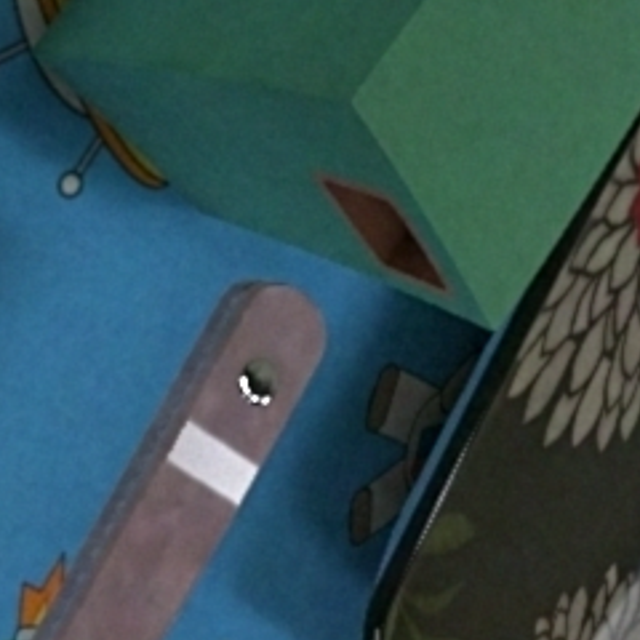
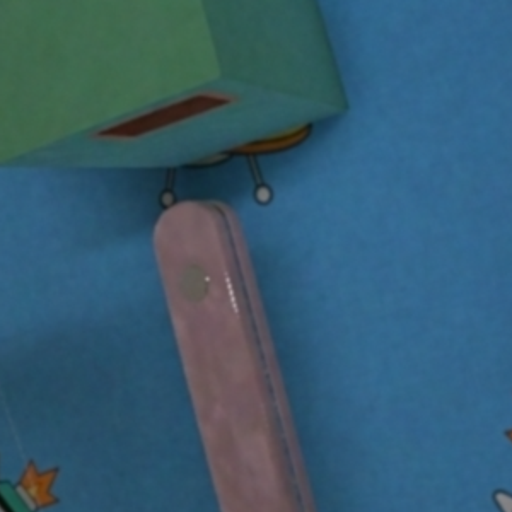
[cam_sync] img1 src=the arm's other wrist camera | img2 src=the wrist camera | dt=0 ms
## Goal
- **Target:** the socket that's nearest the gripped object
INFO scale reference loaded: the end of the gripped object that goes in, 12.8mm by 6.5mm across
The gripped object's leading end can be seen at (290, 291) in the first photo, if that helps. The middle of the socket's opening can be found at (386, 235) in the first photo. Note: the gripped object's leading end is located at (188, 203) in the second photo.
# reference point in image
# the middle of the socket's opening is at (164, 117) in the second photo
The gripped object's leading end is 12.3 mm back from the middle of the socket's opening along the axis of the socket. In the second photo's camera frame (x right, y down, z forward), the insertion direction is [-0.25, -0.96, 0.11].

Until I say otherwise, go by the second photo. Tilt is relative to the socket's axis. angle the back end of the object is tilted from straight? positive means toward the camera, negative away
+6.9°
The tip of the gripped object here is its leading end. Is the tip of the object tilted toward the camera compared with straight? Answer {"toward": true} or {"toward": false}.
{"toward": false}
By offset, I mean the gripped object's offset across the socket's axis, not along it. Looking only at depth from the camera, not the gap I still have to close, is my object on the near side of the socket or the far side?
It's on the far side.
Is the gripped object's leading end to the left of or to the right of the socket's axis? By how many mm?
0.4 mm right
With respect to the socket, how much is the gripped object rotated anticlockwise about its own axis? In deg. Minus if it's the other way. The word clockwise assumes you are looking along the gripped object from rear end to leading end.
+13.2
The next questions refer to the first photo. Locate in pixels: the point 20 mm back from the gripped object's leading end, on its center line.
(211, 437)
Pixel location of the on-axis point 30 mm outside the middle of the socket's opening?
(243, 436)
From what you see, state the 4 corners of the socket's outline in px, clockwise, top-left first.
(318, 178), (391, 201), (449, 292), (382, 264)
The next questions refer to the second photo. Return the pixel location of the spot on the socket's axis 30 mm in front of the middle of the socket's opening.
(216, 323)
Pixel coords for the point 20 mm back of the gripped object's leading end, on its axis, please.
(222, 335)
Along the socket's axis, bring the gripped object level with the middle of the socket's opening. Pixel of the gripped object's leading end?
(168, 124)
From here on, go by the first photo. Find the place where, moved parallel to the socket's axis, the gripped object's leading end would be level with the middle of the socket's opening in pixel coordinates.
(347, 213)
